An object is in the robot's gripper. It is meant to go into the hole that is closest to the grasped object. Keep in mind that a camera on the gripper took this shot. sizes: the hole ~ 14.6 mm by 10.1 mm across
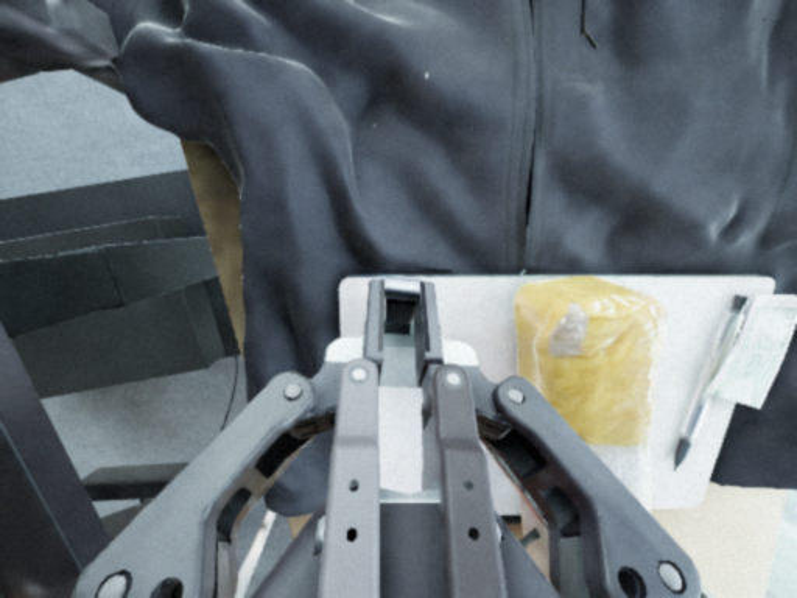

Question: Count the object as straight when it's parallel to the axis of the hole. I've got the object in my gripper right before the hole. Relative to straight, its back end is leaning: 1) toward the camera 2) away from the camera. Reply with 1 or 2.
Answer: 1

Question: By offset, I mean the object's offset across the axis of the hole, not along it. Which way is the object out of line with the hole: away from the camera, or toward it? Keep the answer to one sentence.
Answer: It is out of line toward the camera.

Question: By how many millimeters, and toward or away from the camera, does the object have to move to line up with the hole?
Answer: 5 mm away from the camera.
